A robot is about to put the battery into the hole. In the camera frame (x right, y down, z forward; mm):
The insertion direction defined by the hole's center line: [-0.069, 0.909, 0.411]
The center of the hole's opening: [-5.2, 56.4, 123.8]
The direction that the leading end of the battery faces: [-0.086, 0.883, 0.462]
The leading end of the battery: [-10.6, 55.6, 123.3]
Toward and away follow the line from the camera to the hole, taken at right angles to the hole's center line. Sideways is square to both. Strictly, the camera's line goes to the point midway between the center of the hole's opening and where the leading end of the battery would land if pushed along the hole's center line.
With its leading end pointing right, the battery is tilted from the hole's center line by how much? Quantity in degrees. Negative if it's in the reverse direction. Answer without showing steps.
-1

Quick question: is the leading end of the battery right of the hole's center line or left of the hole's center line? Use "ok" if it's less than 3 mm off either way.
Left

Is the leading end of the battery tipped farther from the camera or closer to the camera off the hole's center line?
Farther
